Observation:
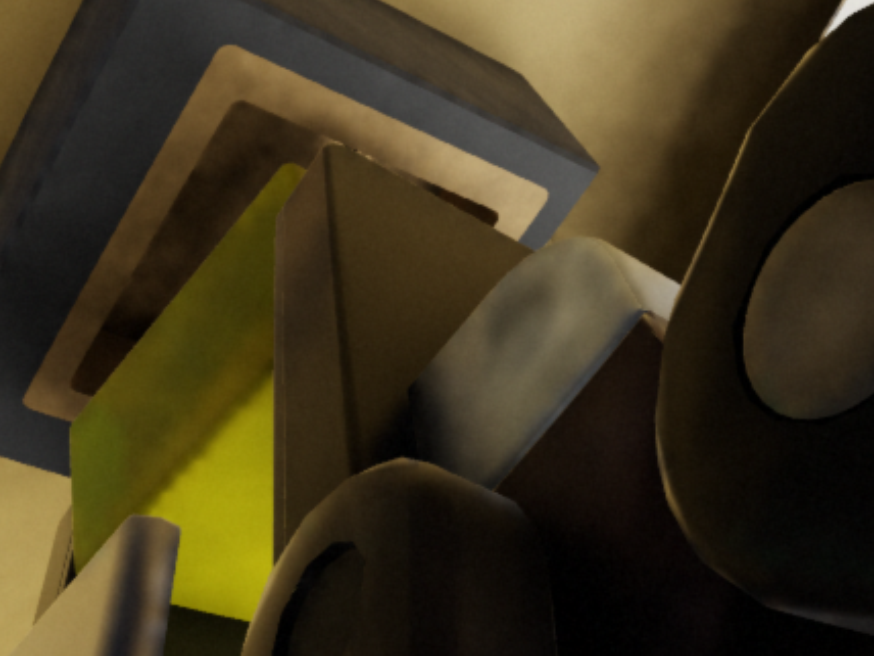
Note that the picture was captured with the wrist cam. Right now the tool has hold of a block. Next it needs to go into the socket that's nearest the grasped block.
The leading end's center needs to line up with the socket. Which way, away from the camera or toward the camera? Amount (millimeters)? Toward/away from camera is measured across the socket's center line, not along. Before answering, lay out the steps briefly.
Leading end at (295, 362), socket at (281, 305)
Gap along the axis ≈ 5.5 mm
Pushed straight in, it lands at (284, 323)
Its miss has a component of 17.5 px away from the camera
Scale that way ≈ 8.74 px/mm
Offset = 17.5 / 8.74 = 2.0 mm
Answer: 2.0 mm toward
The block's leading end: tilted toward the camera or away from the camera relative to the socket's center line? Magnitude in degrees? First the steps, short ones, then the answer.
Leading end at (295, 362)
10 mm back along its center line: (318, 446)
If it were straight, that would be at (319, 446)
The difference has a component of 0.3 px away from the camera
At about 8.73 px/mm, that's 0.3 / 8.73 = 0.0 mm
Its back end leans asin(0.0 / 10) = 0° that way
Answer: 0 deg
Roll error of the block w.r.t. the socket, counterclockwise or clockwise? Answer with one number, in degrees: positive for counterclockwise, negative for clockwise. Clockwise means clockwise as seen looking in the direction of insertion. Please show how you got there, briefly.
Across its leading end, its midline runs from (191, 475) to (415, 229)
Matched to the socket, that would run from (210, 481) to (395, 219)
So it's rolled about 7° clockwise
Answer: -7
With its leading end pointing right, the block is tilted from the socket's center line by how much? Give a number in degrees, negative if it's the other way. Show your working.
Leading end at (295, 362)
10 mm back along its center line: (318, 446)
If it were straight, that would be at (319, 446)
The difference has a component of 0.4 px left
At about 13.02 px/mm, that's 0.4 / 13.02 = 0.0 mm
Its back end leans asin(0.0 / 10) = 0° that way
Answer: 0
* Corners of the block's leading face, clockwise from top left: (285, 154), (524, 292), (303, 517), (65, 424)
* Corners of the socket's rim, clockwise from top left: (235, 96), (503, 213), (317, 462), (66, 388)
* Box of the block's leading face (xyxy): [65, 154, 524, 517]
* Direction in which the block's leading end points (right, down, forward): [-0.20, -0.43, 0.88]
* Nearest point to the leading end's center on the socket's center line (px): (292, 345)
